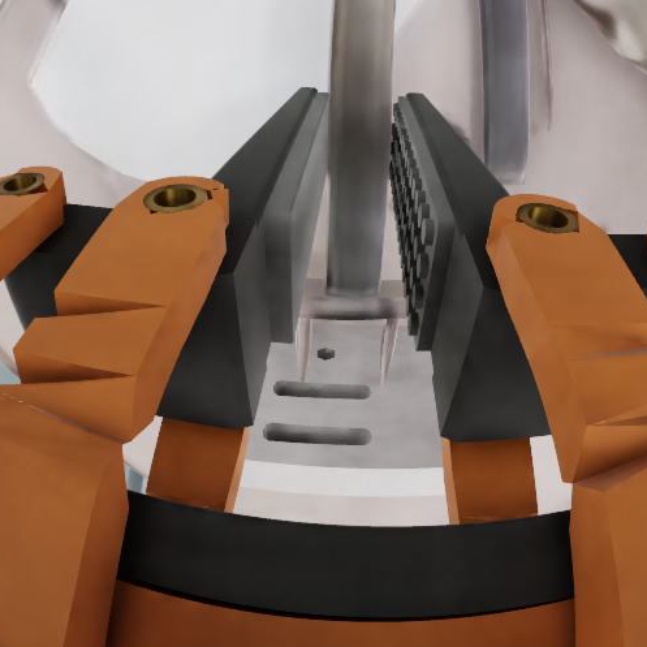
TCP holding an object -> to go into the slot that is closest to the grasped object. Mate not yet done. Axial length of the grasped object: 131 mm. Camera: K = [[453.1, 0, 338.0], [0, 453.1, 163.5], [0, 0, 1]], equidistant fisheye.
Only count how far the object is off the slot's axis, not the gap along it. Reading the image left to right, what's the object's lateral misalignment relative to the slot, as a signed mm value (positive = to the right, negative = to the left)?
+6.1 mm
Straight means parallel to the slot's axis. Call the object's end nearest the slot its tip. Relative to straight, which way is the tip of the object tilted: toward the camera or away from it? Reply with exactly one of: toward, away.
toward
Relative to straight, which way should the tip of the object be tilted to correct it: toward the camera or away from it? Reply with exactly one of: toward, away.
away
